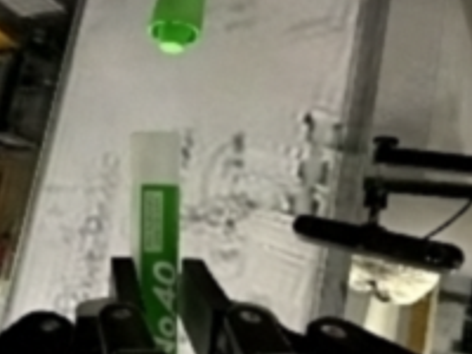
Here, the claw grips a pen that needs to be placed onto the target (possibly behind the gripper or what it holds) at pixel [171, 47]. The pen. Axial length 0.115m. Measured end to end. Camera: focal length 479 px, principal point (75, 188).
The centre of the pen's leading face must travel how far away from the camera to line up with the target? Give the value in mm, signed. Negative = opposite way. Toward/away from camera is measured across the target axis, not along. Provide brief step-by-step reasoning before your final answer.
Leading end at (155, 134), target at (171, 47)
Gap along the axis ≈ 31.9 mm
Pushed straight on, it lands at (172, 51)
Its miss has a component of 3.0 px away from the camera
Scale that way ≈ 1.24 px/mm
Offset = 3.0 / 1.24 = 2.4 mm
=> -2.4
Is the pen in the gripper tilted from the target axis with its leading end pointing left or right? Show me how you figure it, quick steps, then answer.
Leading end at (155, 134)
50 mm back along its center line: (153, 276)
If it were straight, that would be at (126, 273)
The difference has a component of 27.5 px right
At about 2.93 px/mm, that's 27.5 / 2.93 = 9.4 mm
Its rear end leans asin(9.4 / 50) = 11° that way, so its leading end points left
=> left
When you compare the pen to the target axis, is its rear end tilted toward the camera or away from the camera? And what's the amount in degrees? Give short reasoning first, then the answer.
If it were straight, the pen would be seen about 75° from end-on
It's seen about 80° from end-on
Its rear end leans 80 - 75 = 5° away from the camera, so its leading end points toward the camera
=> 5° away
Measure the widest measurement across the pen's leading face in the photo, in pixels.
52
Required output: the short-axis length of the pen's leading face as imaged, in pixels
9
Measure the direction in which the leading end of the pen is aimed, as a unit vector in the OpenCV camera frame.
[0.02, -1.00, 0.06]
